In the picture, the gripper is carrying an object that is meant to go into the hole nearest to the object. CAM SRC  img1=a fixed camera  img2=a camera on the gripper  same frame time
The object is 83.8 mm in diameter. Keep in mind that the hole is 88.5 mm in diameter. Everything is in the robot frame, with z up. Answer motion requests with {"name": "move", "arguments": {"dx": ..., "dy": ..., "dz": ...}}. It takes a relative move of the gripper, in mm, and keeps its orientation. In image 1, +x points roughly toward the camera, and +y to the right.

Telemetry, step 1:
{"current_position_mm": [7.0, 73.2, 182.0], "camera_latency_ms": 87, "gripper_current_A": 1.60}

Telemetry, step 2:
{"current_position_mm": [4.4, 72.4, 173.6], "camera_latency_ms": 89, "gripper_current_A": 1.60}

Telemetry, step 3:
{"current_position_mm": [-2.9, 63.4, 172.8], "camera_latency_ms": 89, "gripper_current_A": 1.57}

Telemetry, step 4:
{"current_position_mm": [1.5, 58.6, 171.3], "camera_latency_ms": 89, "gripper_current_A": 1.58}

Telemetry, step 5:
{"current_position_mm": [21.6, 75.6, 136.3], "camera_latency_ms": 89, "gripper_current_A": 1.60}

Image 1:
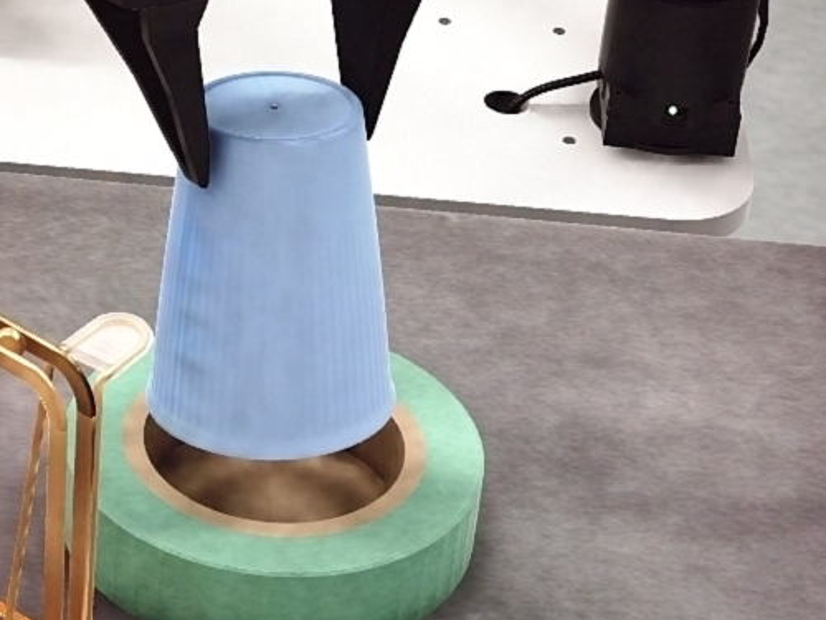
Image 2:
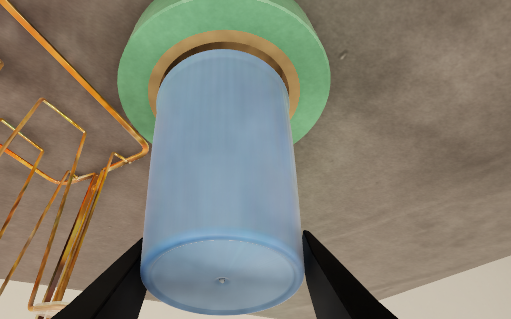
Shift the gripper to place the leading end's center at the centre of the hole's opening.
{"name": "move", "arguments": {"dx": 3.2, "dy": 2.6, "dz": -15.9}}
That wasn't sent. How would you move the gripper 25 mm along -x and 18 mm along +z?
{"name": "move", "arguments": {"dx": -25.0, "dy": 0.0, "dz": 18.0}}
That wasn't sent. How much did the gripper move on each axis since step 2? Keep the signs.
[17.2, 3.2, -37.3]
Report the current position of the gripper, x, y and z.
[21.6, 75.6, 136.3]
